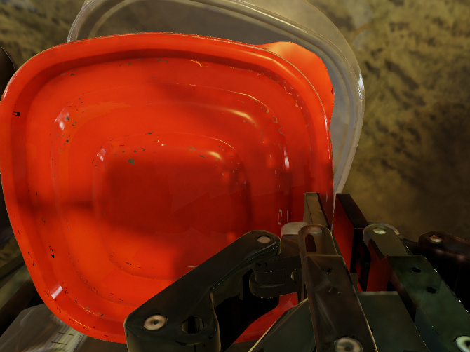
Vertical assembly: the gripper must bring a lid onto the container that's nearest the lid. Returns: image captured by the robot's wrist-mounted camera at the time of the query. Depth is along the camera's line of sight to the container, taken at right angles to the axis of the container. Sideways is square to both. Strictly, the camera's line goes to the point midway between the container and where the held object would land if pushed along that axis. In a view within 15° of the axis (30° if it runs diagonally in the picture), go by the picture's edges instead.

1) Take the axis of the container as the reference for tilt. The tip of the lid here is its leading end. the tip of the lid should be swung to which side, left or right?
left

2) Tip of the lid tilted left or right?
Right

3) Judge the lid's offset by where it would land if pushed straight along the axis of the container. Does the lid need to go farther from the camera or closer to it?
Closer to the camera, by 21 mm.

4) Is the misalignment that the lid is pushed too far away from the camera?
Yes

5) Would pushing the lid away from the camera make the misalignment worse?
Yes

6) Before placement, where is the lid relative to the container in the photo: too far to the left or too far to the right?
It's too far to the left.

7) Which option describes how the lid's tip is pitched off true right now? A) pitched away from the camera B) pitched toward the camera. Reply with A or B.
A
